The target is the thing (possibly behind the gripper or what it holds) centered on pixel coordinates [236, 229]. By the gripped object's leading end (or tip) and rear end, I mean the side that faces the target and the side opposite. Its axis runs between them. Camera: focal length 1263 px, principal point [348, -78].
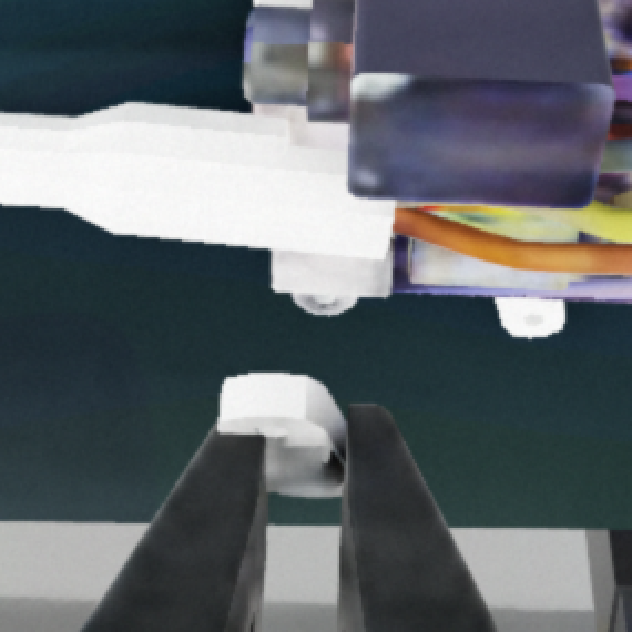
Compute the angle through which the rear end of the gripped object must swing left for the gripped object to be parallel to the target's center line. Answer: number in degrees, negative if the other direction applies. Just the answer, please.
+2

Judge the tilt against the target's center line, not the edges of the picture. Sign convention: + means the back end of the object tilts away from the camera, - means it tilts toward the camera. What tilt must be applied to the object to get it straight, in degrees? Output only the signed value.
-14

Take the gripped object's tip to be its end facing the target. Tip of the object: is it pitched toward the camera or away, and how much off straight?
Toward, 14°
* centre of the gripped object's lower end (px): [295, 419]
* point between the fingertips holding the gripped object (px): [306, 462]

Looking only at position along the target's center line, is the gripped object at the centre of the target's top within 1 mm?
no
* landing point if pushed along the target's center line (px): [309, 239]
